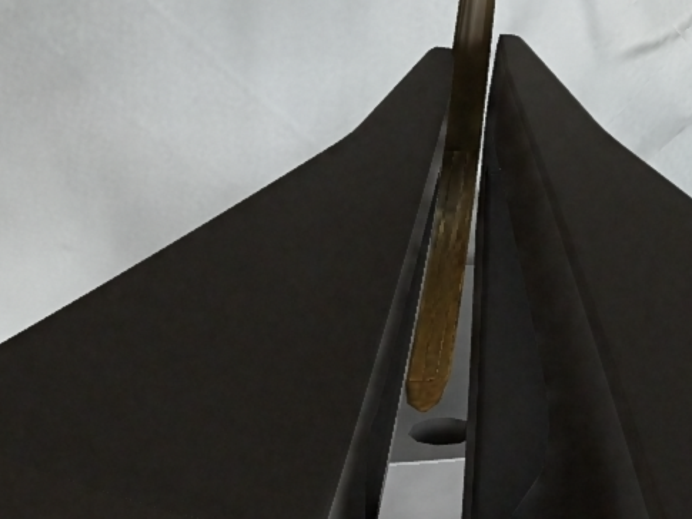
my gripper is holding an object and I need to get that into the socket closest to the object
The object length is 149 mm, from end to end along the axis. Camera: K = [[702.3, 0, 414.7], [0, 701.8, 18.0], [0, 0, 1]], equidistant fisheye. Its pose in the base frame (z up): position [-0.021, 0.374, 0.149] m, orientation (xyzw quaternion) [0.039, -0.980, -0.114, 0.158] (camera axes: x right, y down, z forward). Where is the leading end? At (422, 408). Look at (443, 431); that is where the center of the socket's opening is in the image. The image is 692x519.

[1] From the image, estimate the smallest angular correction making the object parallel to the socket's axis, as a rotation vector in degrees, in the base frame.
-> [8, 0, -4]

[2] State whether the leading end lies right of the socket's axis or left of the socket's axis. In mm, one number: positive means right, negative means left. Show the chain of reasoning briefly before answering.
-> Leading end at (422, 408), socket at (443, 431)
Gap along the axis ≈ 5.2 mm
Pushed straight in, it lands at (419, 428)
Its miss has a component of 24.1 px left
Scale that way ≈ 5.43 px/mm
Offset = 24.1 / 5.43 = 4.4 mm
So: -4.4

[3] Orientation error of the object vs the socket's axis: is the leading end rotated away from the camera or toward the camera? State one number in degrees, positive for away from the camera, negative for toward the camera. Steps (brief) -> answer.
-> If it were straight, the object would be seen about 46° from end-on
It's seen about 38° from end-on
Its back end leans 46 - 38 = 8° toward the camera, so its leading end points away from the camera
So: 8

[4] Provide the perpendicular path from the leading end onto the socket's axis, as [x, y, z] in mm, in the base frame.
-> [-4.1, 0.0, 1.7]

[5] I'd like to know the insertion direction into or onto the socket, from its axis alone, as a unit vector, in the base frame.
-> [0.00, 1.00, 0.00]

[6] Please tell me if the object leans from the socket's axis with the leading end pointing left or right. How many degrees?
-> 0°

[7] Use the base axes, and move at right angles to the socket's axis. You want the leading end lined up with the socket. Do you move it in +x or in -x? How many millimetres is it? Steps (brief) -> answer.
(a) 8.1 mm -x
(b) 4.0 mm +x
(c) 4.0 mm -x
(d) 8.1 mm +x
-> Move right ≈ 4.4 mm, along [-0.90, 0.00, 0.44]
Move away from the camera ≈ 0.2 mm, along [-0.44, 0.00, -0.90]
x: 4.4 × -0.9 + 0.2 × -0.44 = -4.0 mm
So: c

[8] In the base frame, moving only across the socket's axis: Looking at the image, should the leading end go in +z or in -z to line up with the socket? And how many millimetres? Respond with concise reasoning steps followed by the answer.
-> Move right ≈ 4.4 mm, along [-0.90, 0.00, 0.44]
Move away from the camera ≈ 0.2 mm, along [-0.44, 0.00, -0.90]
z: 4.4 × 0.44 + 0.2 × -0.9 = 1.8 mm
So: 1.8 mm +z

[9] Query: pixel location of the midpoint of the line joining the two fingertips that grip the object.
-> (470, 79)

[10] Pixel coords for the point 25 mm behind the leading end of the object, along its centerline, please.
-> (436, 315)

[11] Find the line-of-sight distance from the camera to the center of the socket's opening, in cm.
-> 13.7 cm

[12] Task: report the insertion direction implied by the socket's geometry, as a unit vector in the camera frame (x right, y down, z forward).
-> [-0.11, 0.97, 0.21]

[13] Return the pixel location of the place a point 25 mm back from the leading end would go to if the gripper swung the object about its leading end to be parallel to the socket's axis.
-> (440, 301)
